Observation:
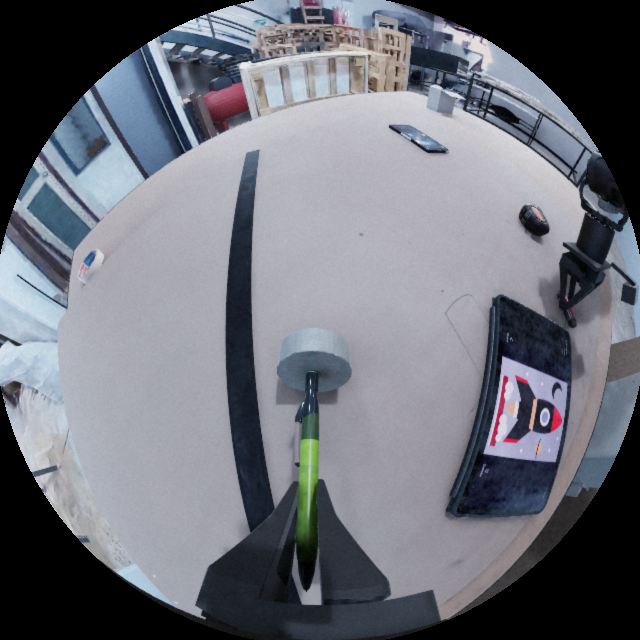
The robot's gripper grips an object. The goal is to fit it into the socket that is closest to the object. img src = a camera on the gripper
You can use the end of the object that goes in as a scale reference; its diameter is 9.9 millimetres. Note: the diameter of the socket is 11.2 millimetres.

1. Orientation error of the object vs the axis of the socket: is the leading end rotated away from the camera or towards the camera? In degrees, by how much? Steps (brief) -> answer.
Leading end at (312,373)
50 mm back along its center line: (309,438)
If it were straight, that would be at (309,437)
The difference has a component of 0.5 px away from the camera
At about 0.46 px/mm, that's 0.5 / 0.46 = 1.1 mm
Its back end leans asin(1.1 / 50) = 1° that way, so its leading end points towards the camera
=> towards, 1°

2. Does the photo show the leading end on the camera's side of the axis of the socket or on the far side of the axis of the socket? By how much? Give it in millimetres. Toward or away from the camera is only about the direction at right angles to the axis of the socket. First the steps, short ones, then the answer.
Leading end at (312,373), socket at (314,374)
Gap along the axis ≈ 0.1 mm
Pushed straight in, it lands at (312,372)
Its miss has a component of 1.5 px towards the camera
Scale that way ≈ 0.74 px/mm
Offset = 1.5 / 0.74 = 2.0 mm
=> camera's side, 2.0 mm
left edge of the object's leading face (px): (306,372)
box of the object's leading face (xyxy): [306, 370, 317, 375]
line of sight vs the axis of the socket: 56°
